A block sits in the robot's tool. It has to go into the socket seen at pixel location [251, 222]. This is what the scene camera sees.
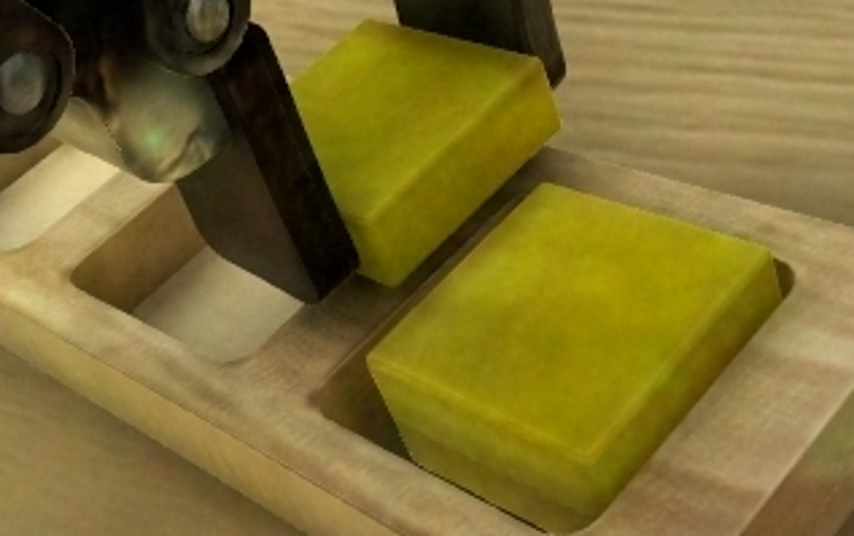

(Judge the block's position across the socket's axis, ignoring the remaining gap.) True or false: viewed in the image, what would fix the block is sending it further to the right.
False
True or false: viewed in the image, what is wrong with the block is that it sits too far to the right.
True
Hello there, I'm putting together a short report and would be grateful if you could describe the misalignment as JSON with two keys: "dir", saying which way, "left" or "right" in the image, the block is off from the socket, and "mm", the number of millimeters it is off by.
{"dir": "right", "mm": 19}
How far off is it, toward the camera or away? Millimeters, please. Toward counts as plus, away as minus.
+9 mm
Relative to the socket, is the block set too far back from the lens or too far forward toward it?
Too far forward toward the lens, 9 mm.
